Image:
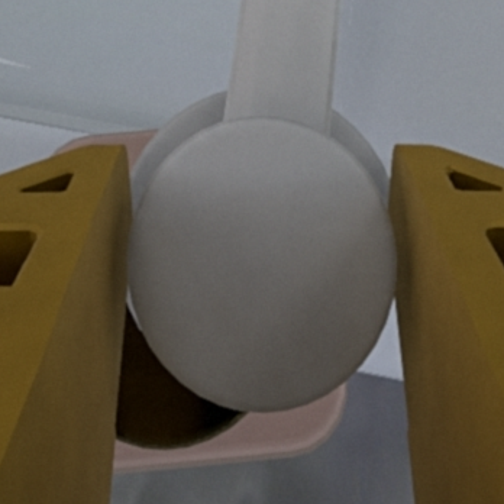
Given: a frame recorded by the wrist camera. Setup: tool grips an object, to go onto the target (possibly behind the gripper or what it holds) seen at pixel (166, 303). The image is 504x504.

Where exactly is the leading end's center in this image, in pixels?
[258, 232]
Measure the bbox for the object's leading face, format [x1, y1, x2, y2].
[117, 87, 401, 396]
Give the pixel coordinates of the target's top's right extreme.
[292, 303]
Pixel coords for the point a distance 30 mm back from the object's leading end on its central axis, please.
[260, 249]
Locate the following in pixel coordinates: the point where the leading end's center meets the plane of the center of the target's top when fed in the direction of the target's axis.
[258, 229]
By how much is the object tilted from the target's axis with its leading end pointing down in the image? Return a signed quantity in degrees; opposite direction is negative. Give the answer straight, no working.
-1.7
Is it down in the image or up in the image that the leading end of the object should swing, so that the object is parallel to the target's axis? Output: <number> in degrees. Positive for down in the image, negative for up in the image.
1.7
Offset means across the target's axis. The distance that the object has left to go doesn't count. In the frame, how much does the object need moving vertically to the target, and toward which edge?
11.2 mm, toward the bottom edge
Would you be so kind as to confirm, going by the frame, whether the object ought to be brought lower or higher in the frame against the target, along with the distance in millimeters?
Lower, 11.2 mm
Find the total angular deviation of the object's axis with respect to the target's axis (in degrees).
1.7°
